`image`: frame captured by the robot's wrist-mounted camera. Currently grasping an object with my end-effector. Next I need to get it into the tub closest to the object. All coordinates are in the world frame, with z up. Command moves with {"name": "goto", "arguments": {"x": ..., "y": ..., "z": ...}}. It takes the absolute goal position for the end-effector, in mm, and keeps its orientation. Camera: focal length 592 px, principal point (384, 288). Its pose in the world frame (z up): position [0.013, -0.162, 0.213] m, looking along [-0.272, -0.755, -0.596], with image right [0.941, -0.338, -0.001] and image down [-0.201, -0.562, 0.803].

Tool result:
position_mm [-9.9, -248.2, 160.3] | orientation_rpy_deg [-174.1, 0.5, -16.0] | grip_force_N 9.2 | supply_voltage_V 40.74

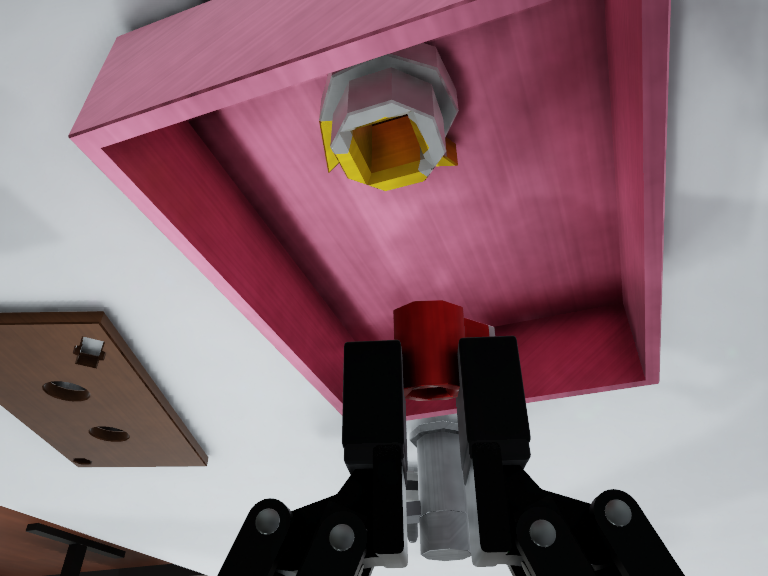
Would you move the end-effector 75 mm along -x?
{"name": "goto", "arguments": {"x": -84.9, "y": -248.2, "z": 160.3}}
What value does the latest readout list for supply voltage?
40.74 V
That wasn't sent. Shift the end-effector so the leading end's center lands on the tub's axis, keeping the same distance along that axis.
{"name": "goto", "arguments": {"x": -9.5, "y": -243.6, "z": 160.3}}
